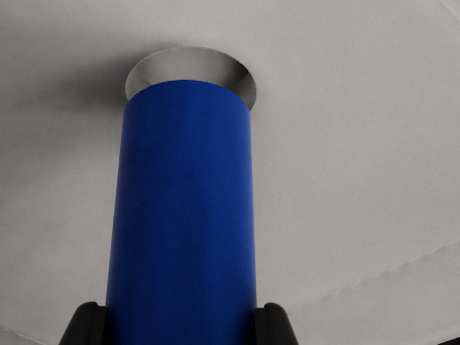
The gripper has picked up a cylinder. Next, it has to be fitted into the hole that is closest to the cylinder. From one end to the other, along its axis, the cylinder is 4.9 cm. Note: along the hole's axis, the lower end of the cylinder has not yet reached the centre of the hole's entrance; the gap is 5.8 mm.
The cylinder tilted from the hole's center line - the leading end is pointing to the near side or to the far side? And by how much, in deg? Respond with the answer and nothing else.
3° to the near side
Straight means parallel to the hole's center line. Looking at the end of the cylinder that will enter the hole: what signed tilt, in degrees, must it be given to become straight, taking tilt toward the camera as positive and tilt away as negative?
-3°
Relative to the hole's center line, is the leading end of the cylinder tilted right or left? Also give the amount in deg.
1° left
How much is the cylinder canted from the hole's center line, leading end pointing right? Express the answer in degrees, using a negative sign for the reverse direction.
-1
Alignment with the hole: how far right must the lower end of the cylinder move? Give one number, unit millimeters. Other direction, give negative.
0.3
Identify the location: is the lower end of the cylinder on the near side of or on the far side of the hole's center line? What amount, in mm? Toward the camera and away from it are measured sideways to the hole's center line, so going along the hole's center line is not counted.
2.0 mm to the near side
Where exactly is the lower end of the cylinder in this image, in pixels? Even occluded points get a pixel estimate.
(187, 117)
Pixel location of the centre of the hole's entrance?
(191, 93)
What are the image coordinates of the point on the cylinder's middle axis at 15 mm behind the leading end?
(183, 223)
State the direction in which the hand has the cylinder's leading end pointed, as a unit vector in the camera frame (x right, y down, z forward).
[-0.01, -0.78, 0.62]
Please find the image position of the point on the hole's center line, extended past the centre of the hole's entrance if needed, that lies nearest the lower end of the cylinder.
(189, 127)
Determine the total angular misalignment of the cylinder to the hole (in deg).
3
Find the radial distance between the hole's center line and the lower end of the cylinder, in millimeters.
2.0
